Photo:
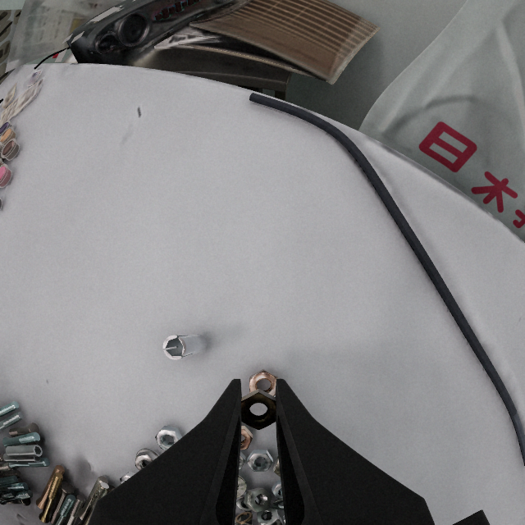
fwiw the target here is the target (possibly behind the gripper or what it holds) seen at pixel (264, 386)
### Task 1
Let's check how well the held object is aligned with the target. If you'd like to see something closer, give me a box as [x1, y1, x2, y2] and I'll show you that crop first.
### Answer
[220, 340, 320, 440]
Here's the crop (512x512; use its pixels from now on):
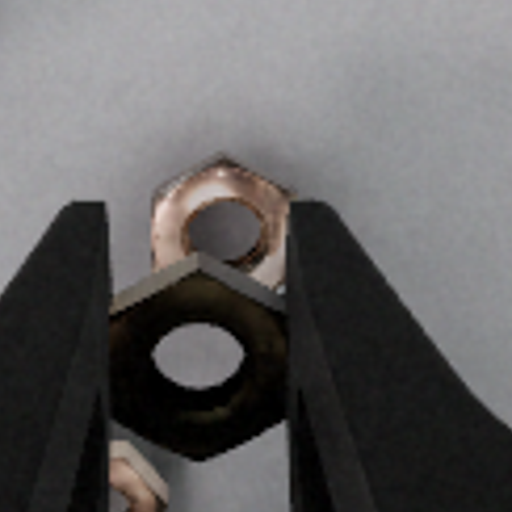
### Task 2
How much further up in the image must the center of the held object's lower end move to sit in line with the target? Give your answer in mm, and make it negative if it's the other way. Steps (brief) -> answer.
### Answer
Leading end at (198, 344), target at (226, 239)
Gap along the axis ≈ 35.1 mm
Pushed straight on, it lands at (197, 254)
Its miss has a component of 15.5 px down in the image
Scale that way ≈ 8.75 px/mm
Offset = 15.5 / 8.75 = 1.8 mm
So: +1.8
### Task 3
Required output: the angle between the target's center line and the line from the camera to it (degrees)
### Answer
12°
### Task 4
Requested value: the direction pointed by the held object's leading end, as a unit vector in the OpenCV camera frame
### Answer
[-0.02, 0.22, 0.97]
